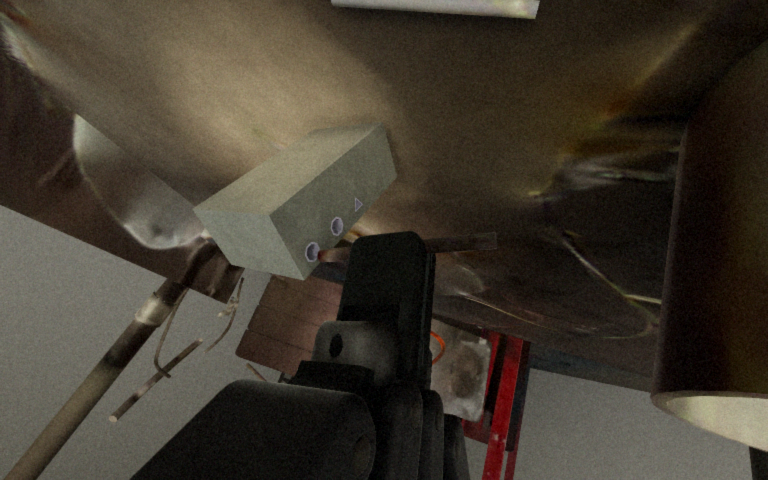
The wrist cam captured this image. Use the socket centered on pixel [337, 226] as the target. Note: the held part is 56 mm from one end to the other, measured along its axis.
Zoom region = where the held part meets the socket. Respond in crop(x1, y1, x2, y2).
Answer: crop(220, 170, 350, 300)
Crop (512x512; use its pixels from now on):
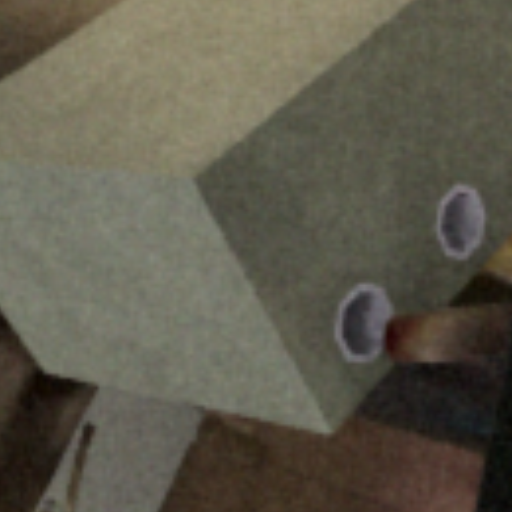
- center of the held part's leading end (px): (399, 338)
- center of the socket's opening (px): (461, 222)
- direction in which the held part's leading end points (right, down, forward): [-0.89, 0.09, 0.45]
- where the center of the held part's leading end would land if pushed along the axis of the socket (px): (355, 331)
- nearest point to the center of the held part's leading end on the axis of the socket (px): (503, 226)
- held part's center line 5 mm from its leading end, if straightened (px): (444, 345)

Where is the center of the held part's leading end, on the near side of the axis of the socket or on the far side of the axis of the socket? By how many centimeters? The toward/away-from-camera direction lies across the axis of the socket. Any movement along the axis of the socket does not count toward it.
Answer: 1.21 cm to the near side

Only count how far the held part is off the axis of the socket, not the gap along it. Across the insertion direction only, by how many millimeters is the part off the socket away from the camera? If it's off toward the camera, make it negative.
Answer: -12.1 mm

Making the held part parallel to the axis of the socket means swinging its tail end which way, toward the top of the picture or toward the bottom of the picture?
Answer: down

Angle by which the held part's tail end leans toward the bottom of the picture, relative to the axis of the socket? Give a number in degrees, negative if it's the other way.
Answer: -11
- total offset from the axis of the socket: 1.63 cm
